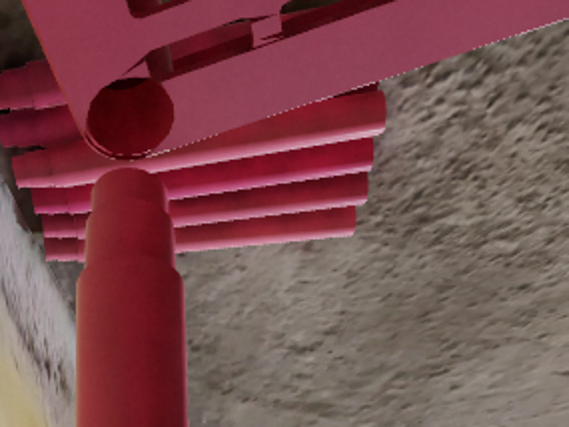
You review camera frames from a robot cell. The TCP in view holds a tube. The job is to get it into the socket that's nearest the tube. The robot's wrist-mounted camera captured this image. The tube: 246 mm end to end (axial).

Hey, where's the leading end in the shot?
(129, 196)
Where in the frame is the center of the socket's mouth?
(130, 117)
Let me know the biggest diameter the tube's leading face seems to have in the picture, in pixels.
77 px
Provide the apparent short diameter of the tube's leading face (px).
55 px
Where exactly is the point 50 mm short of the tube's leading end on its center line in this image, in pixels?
(132, 391)
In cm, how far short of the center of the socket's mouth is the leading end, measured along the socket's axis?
2.3 cm
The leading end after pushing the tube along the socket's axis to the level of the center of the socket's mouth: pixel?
(117, 119)
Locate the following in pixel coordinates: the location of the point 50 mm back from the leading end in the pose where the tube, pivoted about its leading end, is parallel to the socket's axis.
(158, 380)
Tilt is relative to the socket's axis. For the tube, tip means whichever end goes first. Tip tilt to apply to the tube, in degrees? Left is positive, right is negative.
+7°
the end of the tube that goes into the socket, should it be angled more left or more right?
left
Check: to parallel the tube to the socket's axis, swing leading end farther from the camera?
yes
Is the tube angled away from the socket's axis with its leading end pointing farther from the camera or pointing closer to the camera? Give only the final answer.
closer
